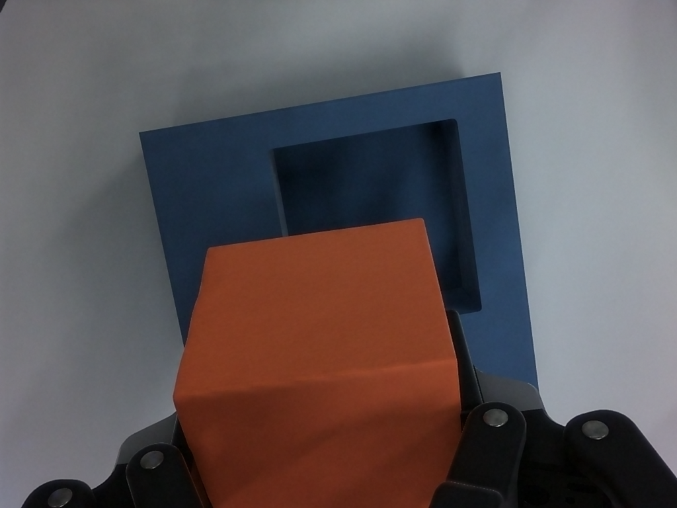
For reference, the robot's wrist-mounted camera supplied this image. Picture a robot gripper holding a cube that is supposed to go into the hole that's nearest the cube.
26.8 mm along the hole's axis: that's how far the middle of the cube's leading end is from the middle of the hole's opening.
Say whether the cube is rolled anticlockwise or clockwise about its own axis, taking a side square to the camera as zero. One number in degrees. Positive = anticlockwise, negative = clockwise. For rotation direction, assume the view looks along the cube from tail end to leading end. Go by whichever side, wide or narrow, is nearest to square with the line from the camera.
7
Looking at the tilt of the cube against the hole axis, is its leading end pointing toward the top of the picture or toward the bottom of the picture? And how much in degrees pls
up, 21 deg
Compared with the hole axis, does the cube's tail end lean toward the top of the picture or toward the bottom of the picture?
down
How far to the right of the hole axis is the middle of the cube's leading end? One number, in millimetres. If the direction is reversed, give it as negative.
-16
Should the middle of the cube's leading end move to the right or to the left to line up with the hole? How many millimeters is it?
right, 16 mm
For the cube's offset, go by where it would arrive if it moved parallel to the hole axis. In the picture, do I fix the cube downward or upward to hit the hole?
Fix it upward in the picture.
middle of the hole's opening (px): (377, 232)
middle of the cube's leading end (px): (331, 321)
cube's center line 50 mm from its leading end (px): (335, 448)
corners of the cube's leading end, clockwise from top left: (206, 246), (423, 215), (440, 388), (253, 412)
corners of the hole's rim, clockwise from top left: (267, 149), (456, 117), (482, 310), (301, 341)
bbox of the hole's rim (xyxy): [267, 117, 482, 341]
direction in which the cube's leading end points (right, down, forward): [-0.03, -0.53, 0.85]
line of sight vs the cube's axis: 37 deg
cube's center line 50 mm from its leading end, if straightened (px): (337, 381)
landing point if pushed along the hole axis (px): (329, 299)
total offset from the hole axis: 27 mm
